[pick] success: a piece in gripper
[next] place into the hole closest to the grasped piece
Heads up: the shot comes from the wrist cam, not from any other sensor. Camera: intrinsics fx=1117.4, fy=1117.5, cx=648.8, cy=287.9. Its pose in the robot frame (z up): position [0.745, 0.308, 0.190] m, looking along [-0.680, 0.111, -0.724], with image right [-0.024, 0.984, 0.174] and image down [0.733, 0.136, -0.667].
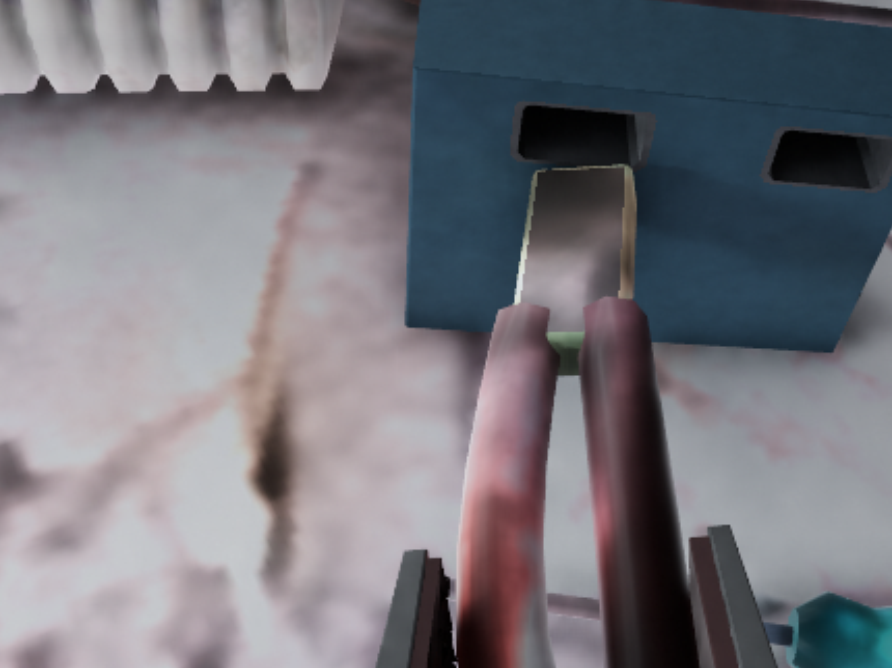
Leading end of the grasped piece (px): (581, 184)
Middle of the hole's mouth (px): (582, 137)
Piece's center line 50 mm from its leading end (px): (586, 347)
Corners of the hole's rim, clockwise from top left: (523, 104), (649, 116), (637, 168), (516, 158)
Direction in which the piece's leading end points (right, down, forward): [-0.06, -0.69, 0.72]
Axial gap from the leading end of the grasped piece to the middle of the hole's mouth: 3 mm
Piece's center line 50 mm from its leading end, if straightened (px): (589, 361)
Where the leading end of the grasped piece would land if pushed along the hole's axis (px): (581, 176)

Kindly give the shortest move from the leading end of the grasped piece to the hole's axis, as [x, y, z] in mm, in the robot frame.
[0.1, -1.2, 11.2]

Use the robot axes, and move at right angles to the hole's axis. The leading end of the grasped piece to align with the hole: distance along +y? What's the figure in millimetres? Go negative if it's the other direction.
-1

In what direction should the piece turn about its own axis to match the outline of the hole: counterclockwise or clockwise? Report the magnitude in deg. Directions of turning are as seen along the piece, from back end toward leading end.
Clockwise, 14.9°

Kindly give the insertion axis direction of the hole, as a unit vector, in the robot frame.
[-1.00, -0.10, 0.00]

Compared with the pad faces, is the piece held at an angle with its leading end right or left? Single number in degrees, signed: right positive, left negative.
1.9

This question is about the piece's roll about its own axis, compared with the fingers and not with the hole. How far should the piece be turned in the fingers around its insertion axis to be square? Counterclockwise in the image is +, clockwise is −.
-5.0°

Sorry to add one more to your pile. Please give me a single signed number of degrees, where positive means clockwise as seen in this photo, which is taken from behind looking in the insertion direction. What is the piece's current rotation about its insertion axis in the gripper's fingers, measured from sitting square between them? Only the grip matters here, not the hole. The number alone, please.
-5.0

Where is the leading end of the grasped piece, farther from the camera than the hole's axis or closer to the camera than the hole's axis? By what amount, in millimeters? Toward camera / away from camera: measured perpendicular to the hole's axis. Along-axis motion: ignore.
Farther, 11 mm

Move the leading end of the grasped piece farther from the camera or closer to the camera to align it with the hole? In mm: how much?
Closer, 11 mm

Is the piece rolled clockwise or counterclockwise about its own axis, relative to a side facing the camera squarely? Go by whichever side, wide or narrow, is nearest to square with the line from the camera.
Counterclockwise

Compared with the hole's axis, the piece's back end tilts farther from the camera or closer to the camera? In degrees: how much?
Closer, 4.6°

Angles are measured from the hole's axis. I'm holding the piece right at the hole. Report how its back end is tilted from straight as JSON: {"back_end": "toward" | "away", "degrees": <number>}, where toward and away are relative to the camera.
{"back_end": "toward", "degrees": 4.6}
